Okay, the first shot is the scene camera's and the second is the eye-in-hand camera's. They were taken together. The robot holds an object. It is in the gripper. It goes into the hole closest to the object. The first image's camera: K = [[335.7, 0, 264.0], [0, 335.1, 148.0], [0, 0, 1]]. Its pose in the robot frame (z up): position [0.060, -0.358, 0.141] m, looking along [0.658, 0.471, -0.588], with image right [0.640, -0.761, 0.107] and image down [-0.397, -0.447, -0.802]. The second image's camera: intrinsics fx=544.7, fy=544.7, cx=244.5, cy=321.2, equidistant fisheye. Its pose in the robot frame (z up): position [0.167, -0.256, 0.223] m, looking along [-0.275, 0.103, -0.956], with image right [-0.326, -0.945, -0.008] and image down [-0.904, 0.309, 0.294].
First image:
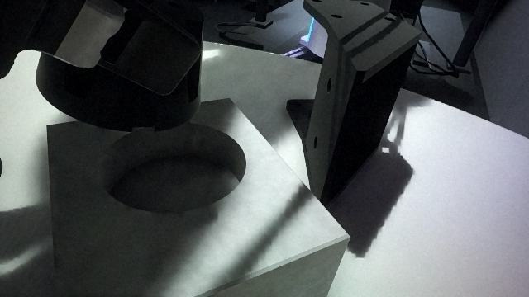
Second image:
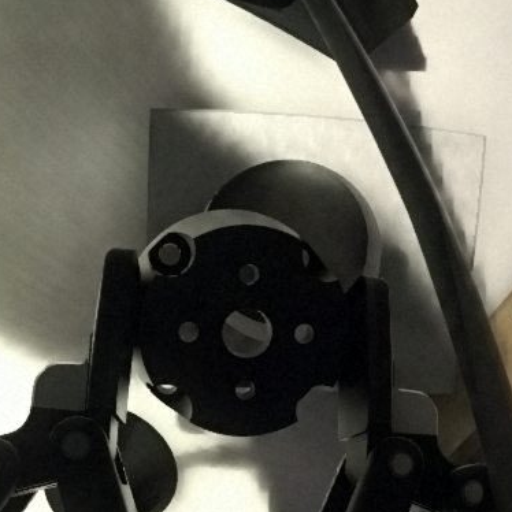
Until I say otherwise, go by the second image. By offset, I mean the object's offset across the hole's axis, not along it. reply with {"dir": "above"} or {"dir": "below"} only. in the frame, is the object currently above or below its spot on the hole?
{"dir": "below"}
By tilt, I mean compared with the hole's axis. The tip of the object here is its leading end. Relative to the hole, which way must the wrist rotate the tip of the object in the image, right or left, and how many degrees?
Right, 8 degrees
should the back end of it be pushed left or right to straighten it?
left
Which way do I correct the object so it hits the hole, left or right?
right
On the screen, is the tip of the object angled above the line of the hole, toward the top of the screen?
No
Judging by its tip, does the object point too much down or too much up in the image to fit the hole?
down
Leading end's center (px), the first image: (126, 85)
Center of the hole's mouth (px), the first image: (175, 160)
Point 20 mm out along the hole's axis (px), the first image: (173, 122)
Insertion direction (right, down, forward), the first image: [-0.11, 0.80, 0.59]
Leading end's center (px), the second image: (230, 318)
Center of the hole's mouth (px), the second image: (289, 254)
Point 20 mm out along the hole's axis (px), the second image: (293, 266)
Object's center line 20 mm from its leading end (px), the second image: (238, 325)
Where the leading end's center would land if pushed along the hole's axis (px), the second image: (233, 292)
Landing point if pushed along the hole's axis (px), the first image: (134, 144)
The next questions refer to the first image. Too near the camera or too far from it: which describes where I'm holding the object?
Too far from it.
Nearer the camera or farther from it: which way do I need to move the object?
Nearer the camera.
